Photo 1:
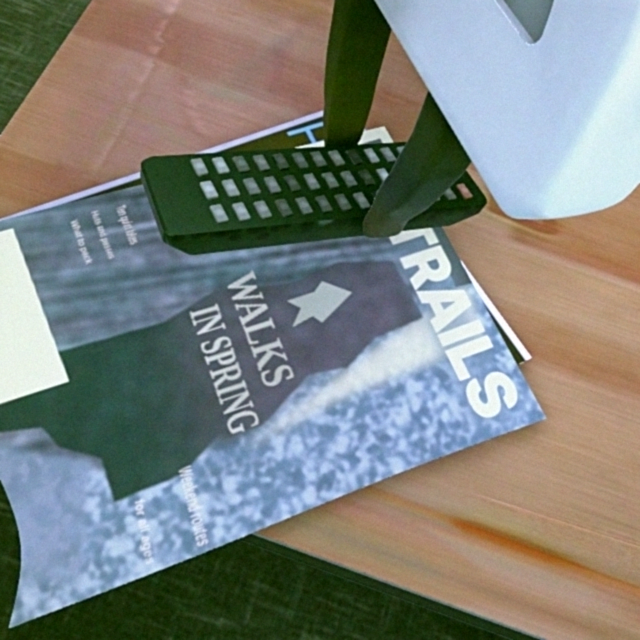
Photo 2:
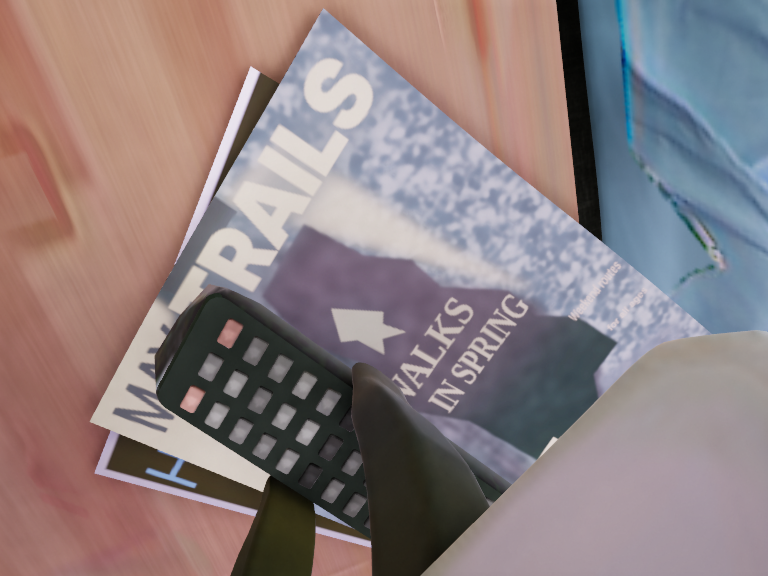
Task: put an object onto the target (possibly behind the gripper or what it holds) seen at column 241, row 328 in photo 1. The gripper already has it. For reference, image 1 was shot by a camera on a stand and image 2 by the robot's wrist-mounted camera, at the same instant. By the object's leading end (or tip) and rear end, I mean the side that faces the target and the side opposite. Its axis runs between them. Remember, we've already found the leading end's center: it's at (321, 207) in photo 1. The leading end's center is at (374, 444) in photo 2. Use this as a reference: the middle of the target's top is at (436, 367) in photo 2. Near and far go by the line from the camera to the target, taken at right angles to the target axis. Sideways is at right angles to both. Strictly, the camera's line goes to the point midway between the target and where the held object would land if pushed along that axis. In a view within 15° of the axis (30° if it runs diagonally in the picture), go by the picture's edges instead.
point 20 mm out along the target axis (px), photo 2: (450, 386)

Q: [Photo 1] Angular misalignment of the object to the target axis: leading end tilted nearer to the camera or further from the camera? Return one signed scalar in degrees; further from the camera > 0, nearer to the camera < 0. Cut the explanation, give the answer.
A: -11

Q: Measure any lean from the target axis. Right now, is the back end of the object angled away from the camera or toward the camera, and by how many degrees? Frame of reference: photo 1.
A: Away from the camera, 11 degrees

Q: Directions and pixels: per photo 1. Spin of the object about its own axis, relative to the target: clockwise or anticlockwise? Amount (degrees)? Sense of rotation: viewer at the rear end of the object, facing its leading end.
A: clockwise, 2°

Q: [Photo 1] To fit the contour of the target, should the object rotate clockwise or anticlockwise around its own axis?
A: anticlockwise

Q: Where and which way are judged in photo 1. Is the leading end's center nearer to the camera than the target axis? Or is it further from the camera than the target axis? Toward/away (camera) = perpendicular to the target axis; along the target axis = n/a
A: further

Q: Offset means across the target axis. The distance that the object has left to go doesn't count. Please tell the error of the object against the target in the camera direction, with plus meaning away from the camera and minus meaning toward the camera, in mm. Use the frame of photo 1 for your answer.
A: +39 mm
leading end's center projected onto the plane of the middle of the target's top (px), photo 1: (307, 273)

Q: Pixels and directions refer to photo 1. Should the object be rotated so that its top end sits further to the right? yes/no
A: no

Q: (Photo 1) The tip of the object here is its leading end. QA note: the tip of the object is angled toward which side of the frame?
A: Left
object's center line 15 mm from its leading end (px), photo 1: (330, 185)
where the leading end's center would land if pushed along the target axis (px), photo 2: (343, 359)
